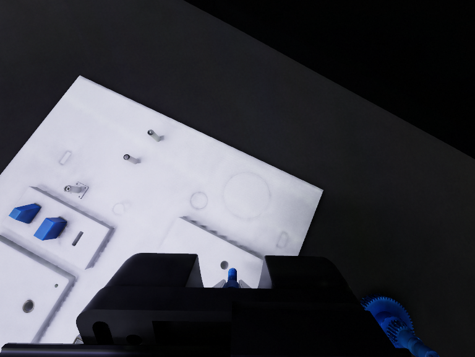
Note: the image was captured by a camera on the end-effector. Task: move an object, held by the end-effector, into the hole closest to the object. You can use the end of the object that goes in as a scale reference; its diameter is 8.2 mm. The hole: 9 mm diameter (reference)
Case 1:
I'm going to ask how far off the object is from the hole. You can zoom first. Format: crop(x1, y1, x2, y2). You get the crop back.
crop(180, 230, 280, 330)
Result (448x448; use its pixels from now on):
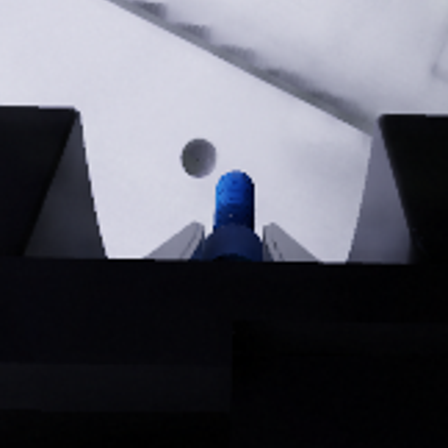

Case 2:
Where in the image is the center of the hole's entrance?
(199, 158)

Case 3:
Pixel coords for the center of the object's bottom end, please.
(235, 187)

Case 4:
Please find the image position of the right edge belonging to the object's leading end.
(254, 188)

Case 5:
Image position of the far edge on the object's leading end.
(233, 205)

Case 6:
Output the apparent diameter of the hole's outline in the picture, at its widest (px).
39 px

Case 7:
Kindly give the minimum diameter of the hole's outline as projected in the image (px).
35 px

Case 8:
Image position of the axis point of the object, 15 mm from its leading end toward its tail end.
(233, 236)

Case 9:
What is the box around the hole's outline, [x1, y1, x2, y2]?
[181, 138, 217, 177]

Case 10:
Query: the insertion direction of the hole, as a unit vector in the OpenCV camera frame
[-0.03, 0.19, 0.98]

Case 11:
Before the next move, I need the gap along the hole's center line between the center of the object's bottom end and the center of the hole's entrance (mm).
33.0 mm

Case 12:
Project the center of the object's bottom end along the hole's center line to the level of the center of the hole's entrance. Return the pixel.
(235, 142)

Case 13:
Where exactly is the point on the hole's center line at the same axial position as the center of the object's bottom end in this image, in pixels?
(191, 206)

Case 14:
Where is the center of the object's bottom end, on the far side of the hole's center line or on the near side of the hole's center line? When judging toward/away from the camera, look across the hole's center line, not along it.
near side

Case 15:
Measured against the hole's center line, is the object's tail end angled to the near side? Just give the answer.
no

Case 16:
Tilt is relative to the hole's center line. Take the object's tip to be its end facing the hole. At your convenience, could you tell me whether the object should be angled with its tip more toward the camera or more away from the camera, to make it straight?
Away

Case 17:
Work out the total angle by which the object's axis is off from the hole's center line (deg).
15.5°
